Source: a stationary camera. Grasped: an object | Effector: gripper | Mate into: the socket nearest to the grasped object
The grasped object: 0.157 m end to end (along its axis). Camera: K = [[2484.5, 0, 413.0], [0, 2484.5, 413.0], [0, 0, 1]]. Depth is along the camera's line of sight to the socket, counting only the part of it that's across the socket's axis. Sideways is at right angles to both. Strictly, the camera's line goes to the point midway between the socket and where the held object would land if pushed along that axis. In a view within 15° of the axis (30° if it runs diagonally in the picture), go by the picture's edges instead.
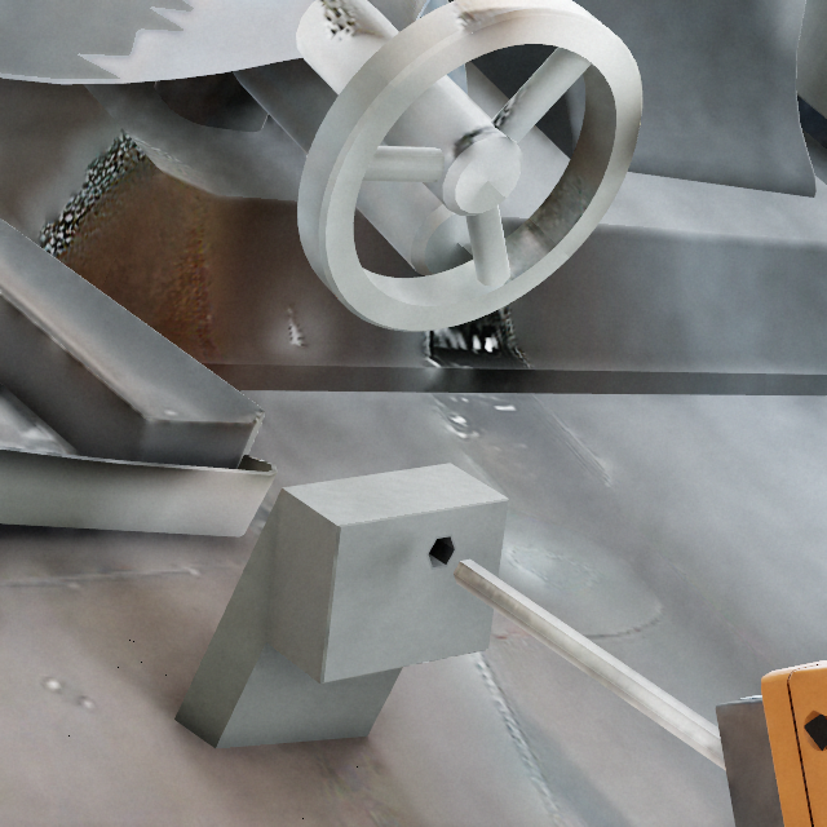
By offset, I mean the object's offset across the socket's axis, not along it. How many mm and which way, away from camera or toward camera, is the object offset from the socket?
4.5 mm toward the camera.
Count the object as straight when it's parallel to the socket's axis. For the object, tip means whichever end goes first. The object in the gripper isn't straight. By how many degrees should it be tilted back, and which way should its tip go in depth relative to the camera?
2°, tip away from the camera
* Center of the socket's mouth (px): (441, 552)
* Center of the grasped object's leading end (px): (463, 571)
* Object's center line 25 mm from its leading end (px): (535, 620)
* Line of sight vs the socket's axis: 44 degrees
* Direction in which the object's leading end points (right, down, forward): [-0.58, -0.36, 0.73]
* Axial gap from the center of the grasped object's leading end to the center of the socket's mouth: 13.5 mm
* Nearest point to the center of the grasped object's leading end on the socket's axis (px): (477, 576)
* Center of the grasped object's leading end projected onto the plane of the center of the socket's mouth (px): (426, 546)
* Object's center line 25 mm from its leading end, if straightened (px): (533, 617)
